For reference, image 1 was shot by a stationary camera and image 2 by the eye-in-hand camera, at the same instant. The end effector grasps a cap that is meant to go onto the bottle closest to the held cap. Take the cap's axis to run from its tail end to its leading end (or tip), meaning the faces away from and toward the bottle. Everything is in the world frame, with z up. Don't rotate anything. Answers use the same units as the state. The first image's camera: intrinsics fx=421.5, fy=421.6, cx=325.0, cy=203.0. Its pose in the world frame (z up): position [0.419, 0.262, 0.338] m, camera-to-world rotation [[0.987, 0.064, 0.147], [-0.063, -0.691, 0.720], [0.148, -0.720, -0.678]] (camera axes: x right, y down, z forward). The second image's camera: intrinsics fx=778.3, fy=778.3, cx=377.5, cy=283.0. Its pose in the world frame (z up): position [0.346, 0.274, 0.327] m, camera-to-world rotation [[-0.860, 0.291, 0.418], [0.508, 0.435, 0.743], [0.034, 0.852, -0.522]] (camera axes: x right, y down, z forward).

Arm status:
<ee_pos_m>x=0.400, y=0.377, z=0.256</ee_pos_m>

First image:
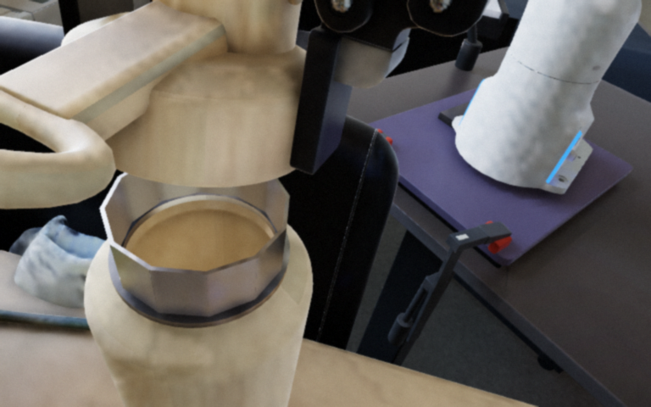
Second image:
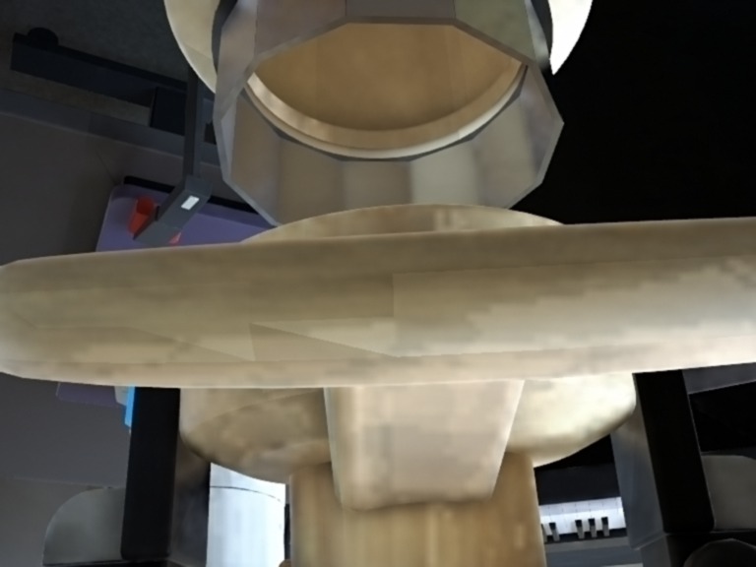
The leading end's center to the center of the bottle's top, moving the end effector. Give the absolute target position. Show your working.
Now at x=0.400, y=0.377, z=0.256
Move by x=-0.002, y=-0.004, z=-0.029
x: 0.400 - 0.002 = 0.398
y: 0.377 - 0.004 = 0.373
z: 0.256 - 0.029 = 0.227
Answer: x=0.398, y=0.373, z=0.227
